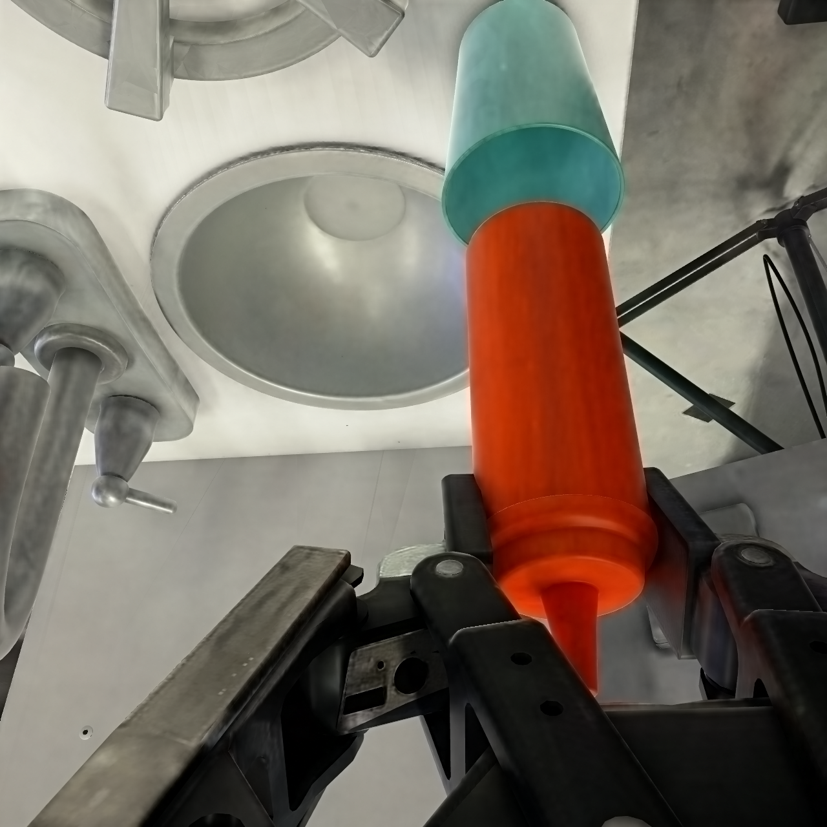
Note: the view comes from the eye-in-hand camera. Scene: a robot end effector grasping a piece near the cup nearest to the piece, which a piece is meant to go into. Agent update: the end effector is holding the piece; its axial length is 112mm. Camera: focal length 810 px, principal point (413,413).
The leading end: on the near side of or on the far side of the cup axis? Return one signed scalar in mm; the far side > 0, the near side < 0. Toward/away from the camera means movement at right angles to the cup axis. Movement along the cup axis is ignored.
0
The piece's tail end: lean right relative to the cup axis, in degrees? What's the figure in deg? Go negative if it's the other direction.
0
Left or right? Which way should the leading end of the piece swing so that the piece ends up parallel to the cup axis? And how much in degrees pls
0 degrees
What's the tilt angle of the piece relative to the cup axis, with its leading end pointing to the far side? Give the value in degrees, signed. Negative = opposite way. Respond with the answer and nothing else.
4
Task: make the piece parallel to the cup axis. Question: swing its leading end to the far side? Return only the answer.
no
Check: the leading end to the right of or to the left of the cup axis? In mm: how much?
left, 1 mm
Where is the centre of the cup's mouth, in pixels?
(532,200)
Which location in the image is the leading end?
(534,255)
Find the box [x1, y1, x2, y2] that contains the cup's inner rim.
[445, 128, 620, 261]
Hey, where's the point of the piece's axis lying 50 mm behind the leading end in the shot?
(549,409)
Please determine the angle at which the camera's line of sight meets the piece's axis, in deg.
41 degrees
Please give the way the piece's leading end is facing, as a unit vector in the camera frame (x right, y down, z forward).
[0.02, -0.79, 0.61]
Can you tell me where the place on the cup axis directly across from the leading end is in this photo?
(537,254)
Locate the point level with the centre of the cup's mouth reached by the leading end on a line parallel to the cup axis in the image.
(529,201)
